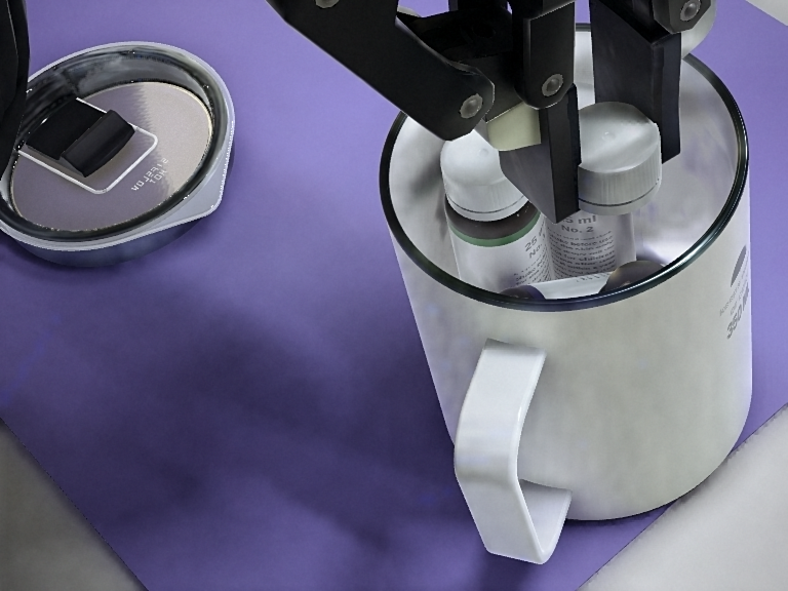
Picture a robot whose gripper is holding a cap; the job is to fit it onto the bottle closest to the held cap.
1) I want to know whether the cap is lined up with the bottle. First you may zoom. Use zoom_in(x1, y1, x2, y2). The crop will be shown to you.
zoom_in(490, 110, 750, 370)
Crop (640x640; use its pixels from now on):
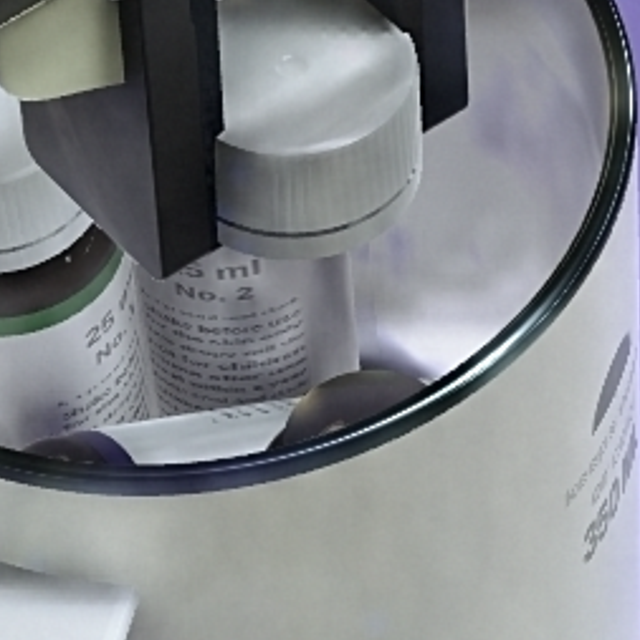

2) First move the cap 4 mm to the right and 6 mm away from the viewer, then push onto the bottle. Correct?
Not yet. That move goes the wrong way. Tilt the cap's top 3° to the left and 3° toward the viewer, pivoting on its leading end. Shift the cap 4 mm to the right and 6 mm toward the viewer. Then slide it straight on.

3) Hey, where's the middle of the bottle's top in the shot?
(369, 438)

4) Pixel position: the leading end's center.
(296, 170)

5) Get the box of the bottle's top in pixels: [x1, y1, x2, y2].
[284, 370, 455, 508]

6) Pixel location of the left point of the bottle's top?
(282, 448)

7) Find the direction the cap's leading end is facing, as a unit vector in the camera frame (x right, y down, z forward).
[0.12, 0.62, 0.77]

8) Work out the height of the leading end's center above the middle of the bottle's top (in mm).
33 mm

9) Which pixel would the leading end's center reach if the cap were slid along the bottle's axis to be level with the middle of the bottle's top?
(322, 392)

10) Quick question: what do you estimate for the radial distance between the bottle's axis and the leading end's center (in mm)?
7 mm
